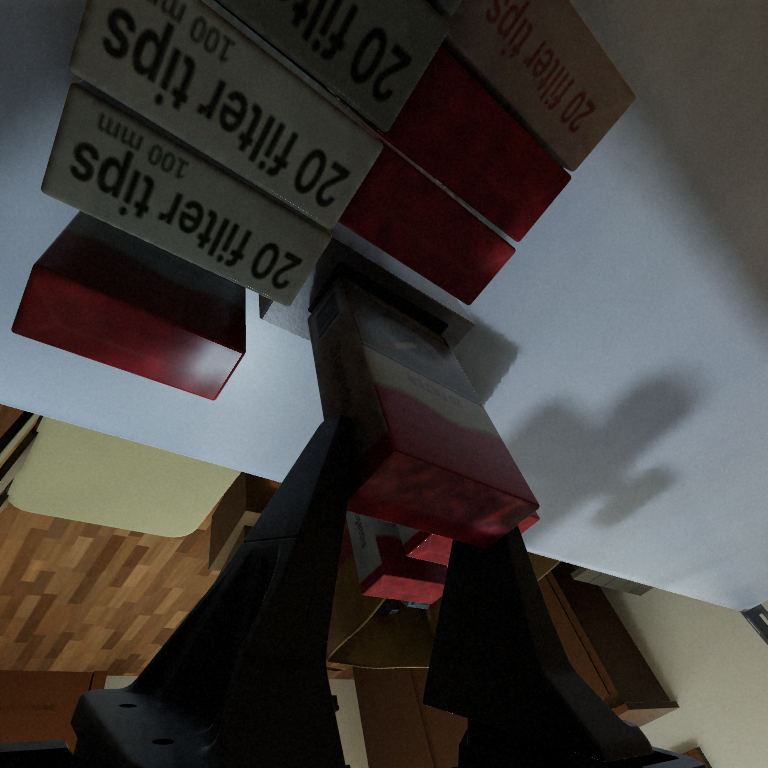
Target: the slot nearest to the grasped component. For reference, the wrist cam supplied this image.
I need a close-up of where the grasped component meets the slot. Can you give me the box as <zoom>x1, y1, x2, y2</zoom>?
<zoom>110, 130, 570, 590</zoom>
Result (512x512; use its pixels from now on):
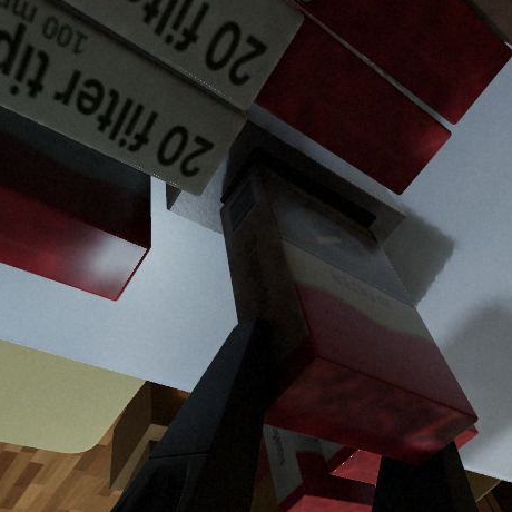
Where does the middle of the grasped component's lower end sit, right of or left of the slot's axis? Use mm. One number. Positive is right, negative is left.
-2.7
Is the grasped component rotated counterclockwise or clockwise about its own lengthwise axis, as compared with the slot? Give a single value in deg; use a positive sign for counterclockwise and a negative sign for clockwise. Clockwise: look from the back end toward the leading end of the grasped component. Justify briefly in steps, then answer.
Across its leading end, its midline runs from (281, 243) to (318, 198)
Matched to the slot, that would run from (282, 243) to (318, 197)
So it's rolled about 2° clockwise
Answer: -2
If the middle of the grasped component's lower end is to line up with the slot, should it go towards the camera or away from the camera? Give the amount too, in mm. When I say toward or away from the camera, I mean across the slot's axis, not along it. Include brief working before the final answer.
Leading end at (299, 221), slot at (302, 209)
Gap along the axis ≈ 2.8 mm
Pushed straight in, it lands at (298, 217)
Its miss has a component of 5.5 px away from the camera
Scale that way ≈ 2.28 px/mm
Offset = 5.5 / 2.28 = 2.4 mm
Answer: towards, 2.4 mm
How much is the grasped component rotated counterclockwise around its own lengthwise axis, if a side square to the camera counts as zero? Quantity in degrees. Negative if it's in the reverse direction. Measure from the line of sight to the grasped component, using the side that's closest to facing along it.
34
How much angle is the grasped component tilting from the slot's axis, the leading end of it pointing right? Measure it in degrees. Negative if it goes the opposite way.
1
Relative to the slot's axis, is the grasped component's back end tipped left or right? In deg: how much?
left, 1°
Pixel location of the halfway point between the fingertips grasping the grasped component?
(339, 355)
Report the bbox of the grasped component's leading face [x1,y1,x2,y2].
[218, 159, 373, 271]
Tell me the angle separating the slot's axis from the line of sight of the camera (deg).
33°
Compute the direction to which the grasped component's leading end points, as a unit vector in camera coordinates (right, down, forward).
[-0.21, -0.63, 0.75]
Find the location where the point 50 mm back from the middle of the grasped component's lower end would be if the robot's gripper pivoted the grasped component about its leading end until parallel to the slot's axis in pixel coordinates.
(338, 312)
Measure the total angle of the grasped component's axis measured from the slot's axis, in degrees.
1°
